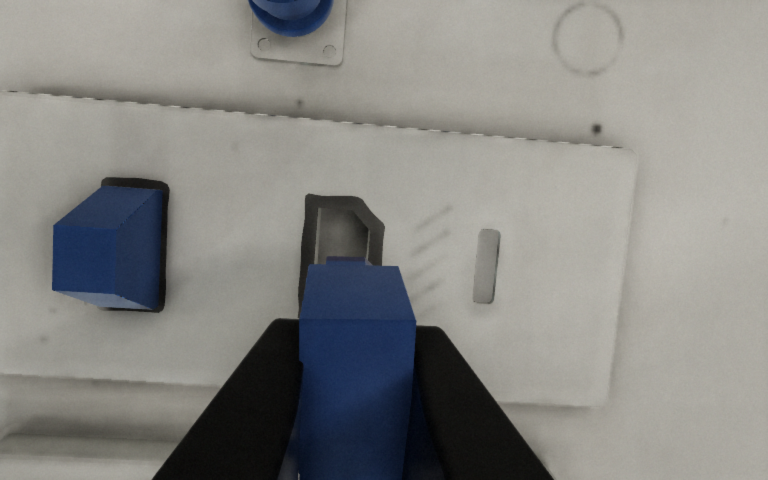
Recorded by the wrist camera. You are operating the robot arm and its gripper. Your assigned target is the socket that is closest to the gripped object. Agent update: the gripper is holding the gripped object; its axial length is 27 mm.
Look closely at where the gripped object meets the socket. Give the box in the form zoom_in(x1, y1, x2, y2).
zoom_in(140, 70, 490, 420)
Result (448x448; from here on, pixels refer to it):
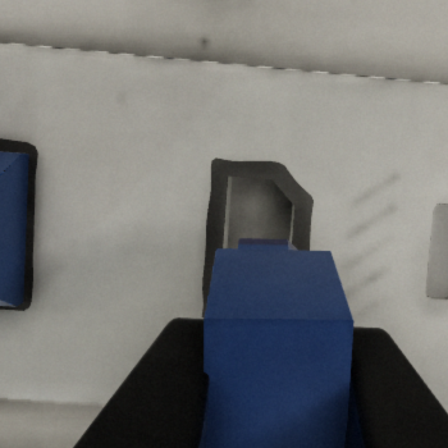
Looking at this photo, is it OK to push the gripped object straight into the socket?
No. Swing the gripped object's back end 11° toward the top of the picture, pivoting on its leading end. Shift the gripped object 2 mm left and 6 mm toward the top of the picture. Then guide it straight in.
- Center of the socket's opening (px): [257, 242]
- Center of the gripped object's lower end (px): [269, 303]
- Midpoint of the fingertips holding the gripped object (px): [264, 359]
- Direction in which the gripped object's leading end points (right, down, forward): [-0.08, -0.28, 0.96]
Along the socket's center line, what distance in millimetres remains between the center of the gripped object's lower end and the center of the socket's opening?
Unclear from nearly end-on: about 10 to 21 mm. A side view would help.
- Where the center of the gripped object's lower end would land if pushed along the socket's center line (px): [270, 281]
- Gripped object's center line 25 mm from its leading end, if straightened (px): [268, 370]
